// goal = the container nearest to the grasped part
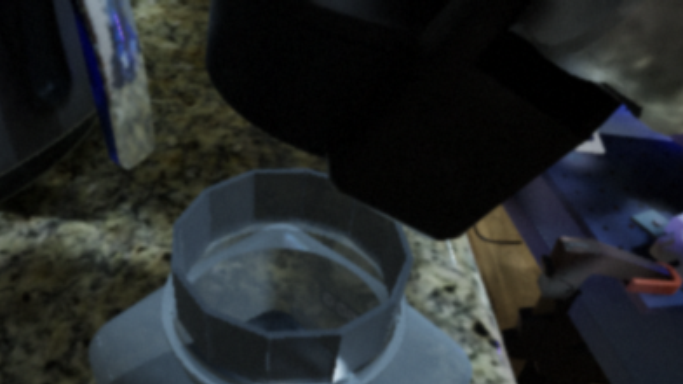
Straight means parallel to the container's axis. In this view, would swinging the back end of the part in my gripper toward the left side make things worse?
No

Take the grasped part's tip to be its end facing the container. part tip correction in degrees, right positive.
6

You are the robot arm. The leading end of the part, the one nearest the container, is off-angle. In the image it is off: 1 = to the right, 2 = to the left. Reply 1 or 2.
2

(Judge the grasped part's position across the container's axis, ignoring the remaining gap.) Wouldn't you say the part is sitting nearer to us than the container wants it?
No

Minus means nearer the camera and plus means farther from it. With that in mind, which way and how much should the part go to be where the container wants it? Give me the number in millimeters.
-7 mm

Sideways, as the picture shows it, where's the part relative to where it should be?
Too far right
